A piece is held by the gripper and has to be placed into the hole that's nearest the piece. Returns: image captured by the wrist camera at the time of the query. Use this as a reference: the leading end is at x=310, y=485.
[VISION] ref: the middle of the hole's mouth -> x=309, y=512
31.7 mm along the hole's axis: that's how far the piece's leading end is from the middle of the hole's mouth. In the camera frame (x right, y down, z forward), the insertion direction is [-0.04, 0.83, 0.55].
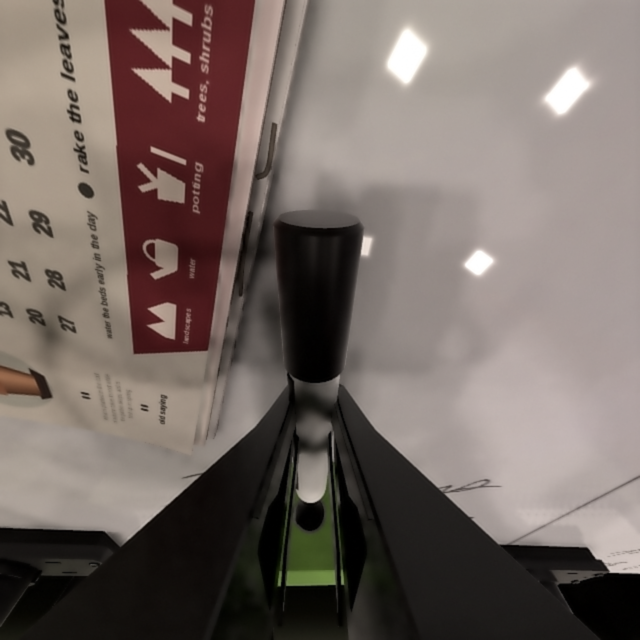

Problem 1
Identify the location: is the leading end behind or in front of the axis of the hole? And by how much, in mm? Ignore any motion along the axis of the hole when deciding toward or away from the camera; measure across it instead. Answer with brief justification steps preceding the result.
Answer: Leading end at x=310, y=485, hole at x=309, y=512
Gap along the axis ≈ 31.7 mm
Pushed straight in, it lands at x=309, y=508
Its miss has a component of 4.7 px away from the viewer
Scale that way ≈ 1.97 px/mm
Offset = 4.7 / 1.97 = 2.4 mm
Answer: behind, 2.4 mm

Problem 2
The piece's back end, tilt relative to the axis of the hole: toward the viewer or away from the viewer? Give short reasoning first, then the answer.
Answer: If it were straight, the piece would be seen about 21° from end-on
It's seen about 20° from end-on
Its back end leans 21 - 20 = 1° toward the viewer, so its leading end points away from the viewer
Answer: toward
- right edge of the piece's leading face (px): x=325, y=486
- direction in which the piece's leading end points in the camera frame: [-0.04, 0.82, 0.58]
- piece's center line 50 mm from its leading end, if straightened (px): x=313, y=434
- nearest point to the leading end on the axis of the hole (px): x=310, y=490
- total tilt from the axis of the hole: 2°
